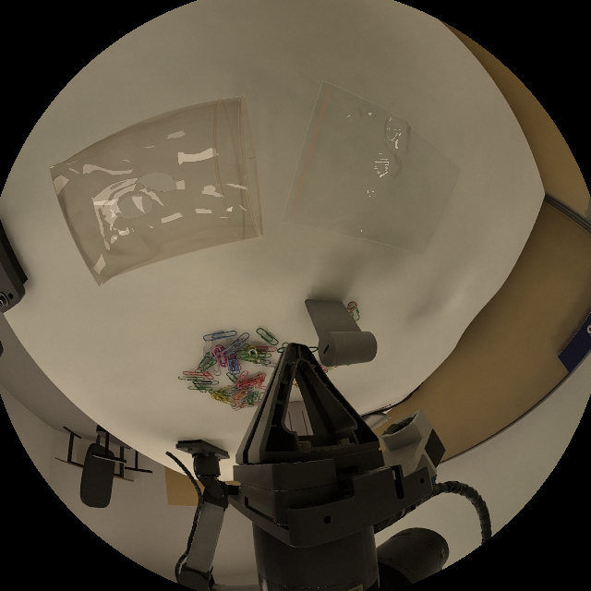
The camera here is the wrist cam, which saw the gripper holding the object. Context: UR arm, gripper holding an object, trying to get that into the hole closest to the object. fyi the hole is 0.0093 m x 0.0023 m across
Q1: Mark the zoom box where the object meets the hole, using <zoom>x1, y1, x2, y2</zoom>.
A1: <zoom>270, 300, 370, 400</zoom>
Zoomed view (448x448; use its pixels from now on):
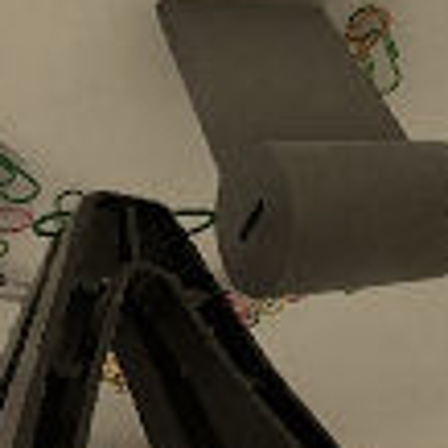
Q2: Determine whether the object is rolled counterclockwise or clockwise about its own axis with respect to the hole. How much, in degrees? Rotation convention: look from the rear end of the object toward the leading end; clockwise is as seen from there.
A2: Unclear from this view: somewhere between 26 deg clockwise and 9 deg counterclockwise. I'd look again from closer, or from another side.
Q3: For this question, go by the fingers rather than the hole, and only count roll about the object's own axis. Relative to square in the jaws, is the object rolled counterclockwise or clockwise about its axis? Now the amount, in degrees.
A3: Can't tell exactly from this view: probably between 26 deg clockwise and 10 deg counterclockwise. I'd look again from closer, or from another side.
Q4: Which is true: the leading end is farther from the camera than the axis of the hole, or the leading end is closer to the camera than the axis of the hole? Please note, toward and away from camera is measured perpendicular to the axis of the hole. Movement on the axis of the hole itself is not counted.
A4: farther
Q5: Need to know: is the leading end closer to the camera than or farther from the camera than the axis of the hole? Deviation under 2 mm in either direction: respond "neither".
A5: farther
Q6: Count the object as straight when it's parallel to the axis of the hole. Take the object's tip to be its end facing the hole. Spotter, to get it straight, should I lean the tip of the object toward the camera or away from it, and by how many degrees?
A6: Toward the camera, 8°
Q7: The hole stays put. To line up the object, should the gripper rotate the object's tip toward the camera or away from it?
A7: Rotate the tip 8° toward the camera.
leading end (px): [212, 222]
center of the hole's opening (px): [251, 221]
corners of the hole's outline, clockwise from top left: [260, 196], [266, 208], [242, 246], [237, 234]
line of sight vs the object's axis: 54 deg
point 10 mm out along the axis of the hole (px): [193, 224]
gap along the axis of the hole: 3 mm
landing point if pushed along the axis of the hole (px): [229, 221]
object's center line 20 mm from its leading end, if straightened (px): [93, 226]
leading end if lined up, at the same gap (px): [234, 222]
